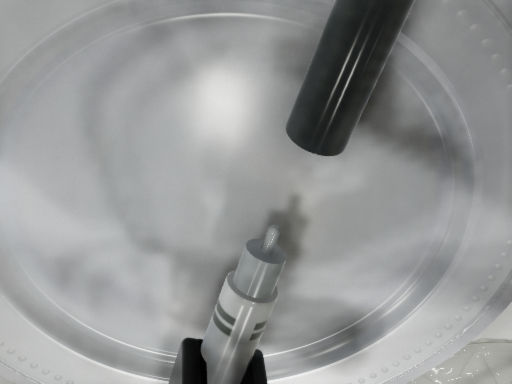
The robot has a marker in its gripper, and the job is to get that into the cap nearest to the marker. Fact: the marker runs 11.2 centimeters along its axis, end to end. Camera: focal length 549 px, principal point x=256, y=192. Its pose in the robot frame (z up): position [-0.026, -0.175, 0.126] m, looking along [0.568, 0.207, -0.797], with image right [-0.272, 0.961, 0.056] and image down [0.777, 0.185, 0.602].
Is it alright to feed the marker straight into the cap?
No. Tilt the marker's rear end 15 deg to the far side, pivoting on its leading end. Move the marker 5.8 mm to the far side. Then push it straight in.
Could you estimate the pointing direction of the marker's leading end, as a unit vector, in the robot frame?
[-0.98, 0.06, -0.18]
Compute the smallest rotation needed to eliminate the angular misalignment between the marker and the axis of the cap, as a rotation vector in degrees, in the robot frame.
[0, 14, 3]
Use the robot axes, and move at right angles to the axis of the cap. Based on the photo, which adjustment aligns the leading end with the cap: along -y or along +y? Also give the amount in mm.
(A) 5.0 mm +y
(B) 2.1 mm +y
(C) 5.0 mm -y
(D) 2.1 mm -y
B
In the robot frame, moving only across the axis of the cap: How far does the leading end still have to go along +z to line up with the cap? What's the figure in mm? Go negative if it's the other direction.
-5.4
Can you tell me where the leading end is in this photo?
x=276, y=226
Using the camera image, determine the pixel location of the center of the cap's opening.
x=315, y=135
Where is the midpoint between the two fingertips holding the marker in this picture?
x=214, y=365
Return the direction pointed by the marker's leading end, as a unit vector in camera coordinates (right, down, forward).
[0.31, -0.86, -0.41]
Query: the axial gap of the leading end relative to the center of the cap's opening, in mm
25.6 mm
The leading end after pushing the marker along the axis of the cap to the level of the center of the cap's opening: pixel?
x=309, y=147
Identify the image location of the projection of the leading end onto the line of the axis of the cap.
x=282, y=213
